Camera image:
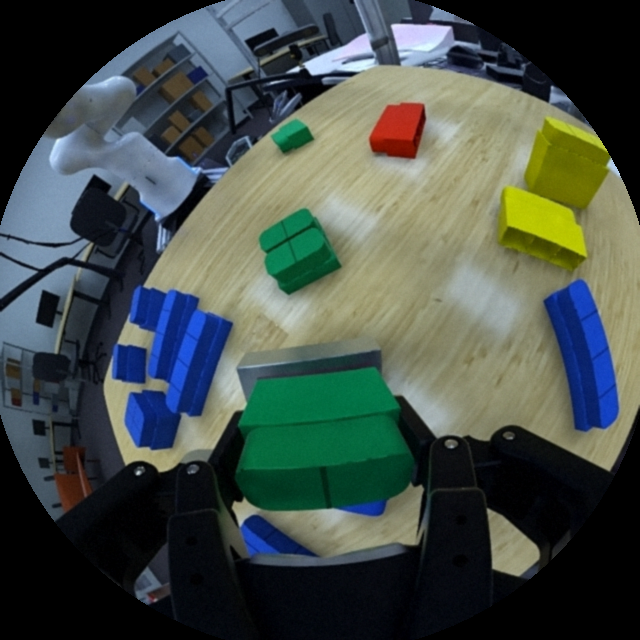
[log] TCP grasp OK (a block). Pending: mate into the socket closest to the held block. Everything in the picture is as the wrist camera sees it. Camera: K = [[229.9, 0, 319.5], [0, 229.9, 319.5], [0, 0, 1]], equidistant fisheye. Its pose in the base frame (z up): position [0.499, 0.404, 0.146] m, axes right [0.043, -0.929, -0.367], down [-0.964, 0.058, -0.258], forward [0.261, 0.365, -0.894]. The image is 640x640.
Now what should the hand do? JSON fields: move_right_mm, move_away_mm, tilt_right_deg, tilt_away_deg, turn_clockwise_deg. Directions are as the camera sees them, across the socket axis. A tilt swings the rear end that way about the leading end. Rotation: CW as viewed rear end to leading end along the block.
{"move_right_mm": -0.5, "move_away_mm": 13.5, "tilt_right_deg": 0, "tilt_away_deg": 1, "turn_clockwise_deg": -1}
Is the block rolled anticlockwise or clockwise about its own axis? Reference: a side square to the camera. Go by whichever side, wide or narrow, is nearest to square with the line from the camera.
anticlockwise
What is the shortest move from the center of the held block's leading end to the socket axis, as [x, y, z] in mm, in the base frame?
[-11.7, 1.6, -6.5]
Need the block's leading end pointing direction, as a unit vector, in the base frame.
[0.48, 0.38, -0.79]
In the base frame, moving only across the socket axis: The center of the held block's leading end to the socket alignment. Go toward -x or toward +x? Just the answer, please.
-x
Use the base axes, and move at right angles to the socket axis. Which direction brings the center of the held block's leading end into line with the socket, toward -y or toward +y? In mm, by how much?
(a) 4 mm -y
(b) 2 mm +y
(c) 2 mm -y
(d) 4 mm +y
b
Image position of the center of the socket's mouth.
x=317, y=395
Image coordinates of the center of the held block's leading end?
x=319, y=399
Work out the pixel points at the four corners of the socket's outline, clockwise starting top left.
x=265, y=380, x=364, y=367, x=366, y=407, x=275, y=418
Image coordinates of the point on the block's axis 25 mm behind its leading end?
x=321, y=429
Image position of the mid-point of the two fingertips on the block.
x=321, y=420
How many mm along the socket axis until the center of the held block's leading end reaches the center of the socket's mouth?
25 mm
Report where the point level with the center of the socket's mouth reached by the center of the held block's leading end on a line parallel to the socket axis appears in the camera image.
x=317, y=377
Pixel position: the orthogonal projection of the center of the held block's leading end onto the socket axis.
x=319, y=418
